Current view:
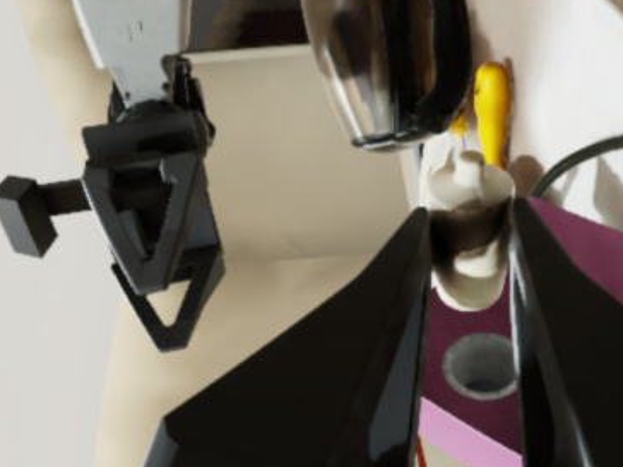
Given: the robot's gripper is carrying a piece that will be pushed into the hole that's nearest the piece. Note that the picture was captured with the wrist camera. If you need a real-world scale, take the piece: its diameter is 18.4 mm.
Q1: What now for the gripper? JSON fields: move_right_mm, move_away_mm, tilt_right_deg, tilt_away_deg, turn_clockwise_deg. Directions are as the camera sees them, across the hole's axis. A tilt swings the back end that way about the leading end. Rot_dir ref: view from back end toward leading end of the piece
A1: {"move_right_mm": 4.6, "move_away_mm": -1.7, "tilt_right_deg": 0, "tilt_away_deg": 0, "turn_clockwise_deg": 0}

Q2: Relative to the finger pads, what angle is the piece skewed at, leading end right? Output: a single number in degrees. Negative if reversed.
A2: -1
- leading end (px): [469, 288]
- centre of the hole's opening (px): [485, 364]
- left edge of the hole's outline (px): [450, 363]
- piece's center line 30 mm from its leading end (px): [470, 191]
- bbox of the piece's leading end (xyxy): [436, 266, 502, 313]
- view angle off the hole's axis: 34 degrees
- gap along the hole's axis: 30.4 mm
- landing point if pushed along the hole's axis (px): [468, 359]
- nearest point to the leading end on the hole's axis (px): [488, 294]
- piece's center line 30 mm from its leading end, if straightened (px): [470, 191]
